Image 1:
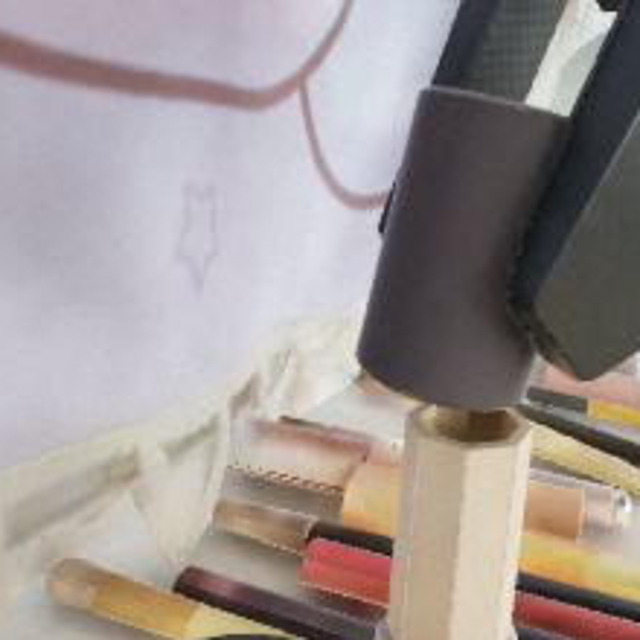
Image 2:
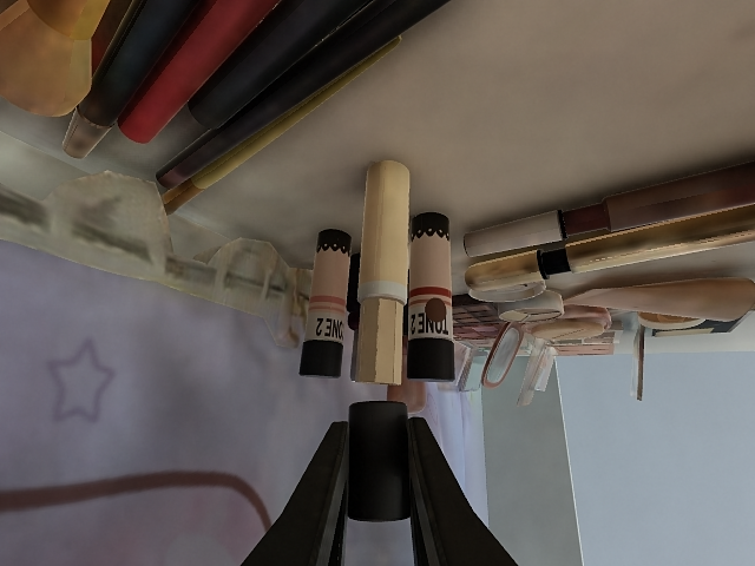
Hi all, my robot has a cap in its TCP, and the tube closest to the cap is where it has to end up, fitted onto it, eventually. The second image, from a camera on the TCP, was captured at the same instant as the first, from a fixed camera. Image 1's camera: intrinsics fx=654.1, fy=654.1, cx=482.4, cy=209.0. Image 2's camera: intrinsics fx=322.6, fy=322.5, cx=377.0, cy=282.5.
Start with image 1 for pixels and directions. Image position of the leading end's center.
(440, 375)
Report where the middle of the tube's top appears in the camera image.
(470, 420)
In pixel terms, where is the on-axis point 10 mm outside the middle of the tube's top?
(479, 334)
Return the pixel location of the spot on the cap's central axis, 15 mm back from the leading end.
(474, 239)
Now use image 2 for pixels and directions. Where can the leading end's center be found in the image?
(378, 404)
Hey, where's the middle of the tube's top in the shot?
(378, 383)
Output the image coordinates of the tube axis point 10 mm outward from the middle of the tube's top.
(376, 418)
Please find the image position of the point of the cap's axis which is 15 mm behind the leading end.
(378, 458)
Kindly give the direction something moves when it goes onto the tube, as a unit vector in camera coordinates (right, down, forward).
[0.05, -0.94, 0.34]
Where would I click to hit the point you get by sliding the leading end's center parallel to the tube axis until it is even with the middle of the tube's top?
(379, 384)
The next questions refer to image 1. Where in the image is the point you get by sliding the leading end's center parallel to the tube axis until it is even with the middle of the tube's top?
(434, 430)
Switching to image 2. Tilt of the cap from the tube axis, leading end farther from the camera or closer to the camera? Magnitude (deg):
7 degrees farther
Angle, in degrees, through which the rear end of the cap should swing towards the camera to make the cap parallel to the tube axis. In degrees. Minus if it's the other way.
-7
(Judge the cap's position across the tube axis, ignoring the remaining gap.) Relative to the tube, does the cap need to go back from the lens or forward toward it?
Forward toward the lens, 5 mm.
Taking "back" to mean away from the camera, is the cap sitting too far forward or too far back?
too far back
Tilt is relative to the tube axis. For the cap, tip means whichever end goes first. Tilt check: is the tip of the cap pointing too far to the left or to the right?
left
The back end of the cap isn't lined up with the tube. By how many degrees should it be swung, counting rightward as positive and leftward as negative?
-4°
